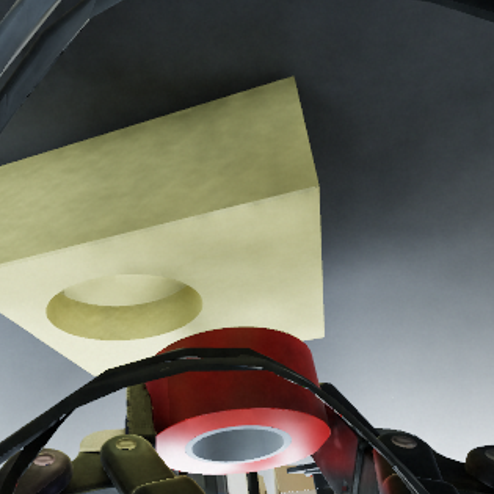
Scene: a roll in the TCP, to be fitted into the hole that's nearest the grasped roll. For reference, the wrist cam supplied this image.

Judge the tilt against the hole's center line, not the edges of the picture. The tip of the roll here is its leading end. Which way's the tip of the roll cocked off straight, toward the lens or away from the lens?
Away

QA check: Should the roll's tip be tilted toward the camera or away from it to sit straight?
The tip should be tilted 11° toward the camera.

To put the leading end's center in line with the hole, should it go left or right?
left

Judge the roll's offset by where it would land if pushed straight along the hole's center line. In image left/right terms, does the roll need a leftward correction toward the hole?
Yes

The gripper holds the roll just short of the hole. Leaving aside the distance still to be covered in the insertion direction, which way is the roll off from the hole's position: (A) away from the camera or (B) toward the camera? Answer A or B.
B

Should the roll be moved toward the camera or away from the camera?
away from the camera
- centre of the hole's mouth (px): (124, 312)
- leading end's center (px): (226, 371)
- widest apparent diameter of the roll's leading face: 169 px
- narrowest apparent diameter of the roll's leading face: 78 px
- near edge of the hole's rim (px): (113, 275)
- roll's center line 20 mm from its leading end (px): (235, 431)
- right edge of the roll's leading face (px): (311, 364)
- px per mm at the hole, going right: 3.0
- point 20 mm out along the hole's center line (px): (128, 368)
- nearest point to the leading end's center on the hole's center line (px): (128, 382)
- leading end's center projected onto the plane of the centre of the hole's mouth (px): (217, 299)
